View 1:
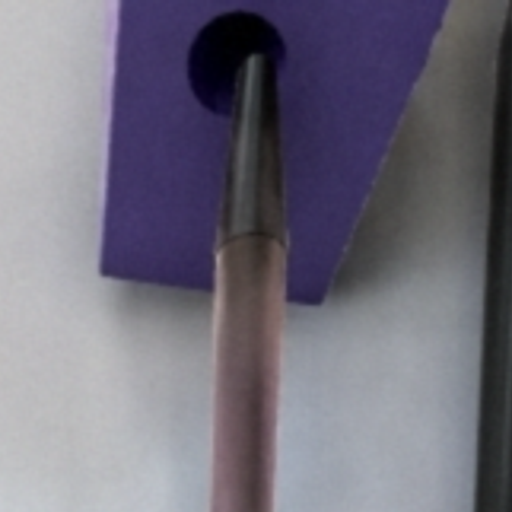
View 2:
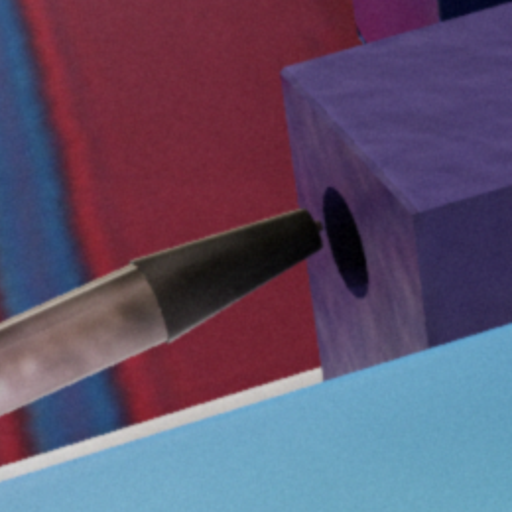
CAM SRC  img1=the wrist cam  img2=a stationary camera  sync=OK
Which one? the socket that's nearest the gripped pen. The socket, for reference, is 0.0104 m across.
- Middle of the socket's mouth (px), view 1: [236, 67]
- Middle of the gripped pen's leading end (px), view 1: [258, 59]
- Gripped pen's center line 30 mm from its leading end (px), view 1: [246, 399]
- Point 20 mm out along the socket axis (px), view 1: [229, 272]
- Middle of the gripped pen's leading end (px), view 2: [322, 223]
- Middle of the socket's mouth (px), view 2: [345, 243]
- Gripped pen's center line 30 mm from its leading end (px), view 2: [15, 362]
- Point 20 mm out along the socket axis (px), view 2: [134, 305]
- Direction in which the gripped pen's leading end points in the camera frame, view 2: [0.90, -0.41, 0.12]
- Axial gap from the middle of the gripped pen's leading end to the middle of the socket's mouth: 0.24 cm
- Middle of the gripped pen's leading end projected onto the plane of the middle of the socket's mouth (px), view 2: [347, 216]
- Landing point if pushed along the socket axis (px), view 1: [259, 34]

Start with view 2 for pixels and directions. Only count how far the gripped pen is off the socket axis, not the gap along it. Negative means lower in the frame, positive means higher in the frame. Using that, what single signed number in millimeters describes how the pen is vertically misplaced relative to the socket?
+2.2 mm

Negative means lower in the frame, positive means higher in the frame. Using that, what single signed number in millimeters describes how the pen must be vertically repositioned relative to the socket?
-2.2 mm

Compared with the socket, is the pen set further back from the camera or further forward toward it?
Further forward

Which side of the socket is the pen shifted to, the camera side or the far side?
The camera side, 3.1 mm.

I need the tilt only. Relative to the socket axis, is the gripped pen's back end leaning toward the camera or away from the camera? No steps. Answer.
Away

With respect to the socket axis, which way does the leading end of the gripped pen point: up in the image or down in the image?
Up

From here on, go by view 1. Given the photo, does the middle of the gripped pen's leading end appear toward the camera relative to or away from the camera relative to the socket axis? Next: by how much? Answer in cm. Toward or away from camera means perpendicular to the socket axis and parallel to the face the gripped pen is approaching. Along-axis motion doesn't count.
Toward, 0.31 cm

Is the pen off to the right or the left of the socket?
It's off to the right.

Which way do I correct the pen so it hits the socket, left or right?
left
